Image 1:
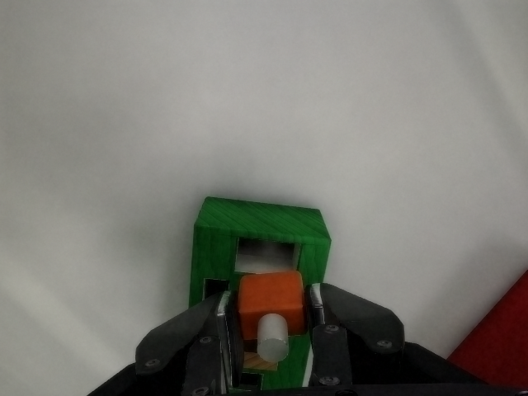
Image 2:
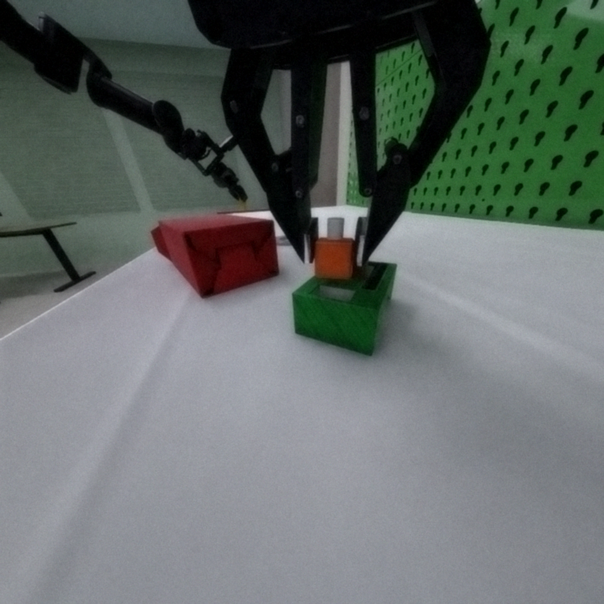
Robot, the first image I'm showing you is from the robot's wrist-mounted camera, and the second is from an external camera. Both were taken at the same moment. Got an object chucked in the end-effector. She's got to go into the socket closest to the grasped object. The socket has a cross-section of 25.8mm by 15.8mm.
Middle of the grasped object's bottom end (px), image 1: [271, 285]
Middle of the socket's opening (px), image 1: [267, 258]
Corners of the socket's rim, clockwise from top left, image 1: [237, 237], [301, 244], [295, 279], [233, 272]
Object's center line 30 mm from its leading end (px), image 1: [272, 337]
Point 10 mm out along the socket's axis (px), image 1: [267, 271]
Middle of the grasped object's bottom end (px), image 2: [333, 275]
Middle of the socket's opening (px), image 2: [332, 291]
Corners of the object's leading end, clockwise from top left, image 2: [318, 271], [351, 273], [350, 280], [314, 277]
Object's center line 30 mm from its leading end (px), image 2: [335, 228]
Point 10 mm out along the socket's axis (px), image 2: [333, 277]
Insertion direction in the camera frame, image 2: [0.05, 0.88, 0.48]
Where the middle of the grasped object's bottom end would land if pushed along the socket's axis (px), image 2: [332, 287]
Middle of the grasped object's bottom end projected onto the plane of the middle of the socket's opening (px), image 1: [271, 273]
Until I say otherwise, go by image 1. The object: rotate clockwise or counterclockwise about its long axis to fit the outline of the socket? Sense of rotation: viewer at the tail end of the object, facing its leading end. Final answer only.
Clockwise
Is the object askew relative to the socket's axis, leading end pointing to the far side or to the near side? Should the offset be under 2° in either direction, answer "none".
none
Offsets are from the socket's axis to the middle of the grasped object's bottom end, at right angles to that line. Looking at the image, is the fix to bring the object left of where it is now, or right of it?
The fix is to bring it left.
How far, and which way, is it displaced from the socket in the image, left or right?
2 mm right
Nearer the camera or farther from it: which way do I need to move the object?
Nearer the camera.
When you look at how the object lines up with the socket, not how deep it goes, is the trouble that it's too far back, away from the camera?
Yes
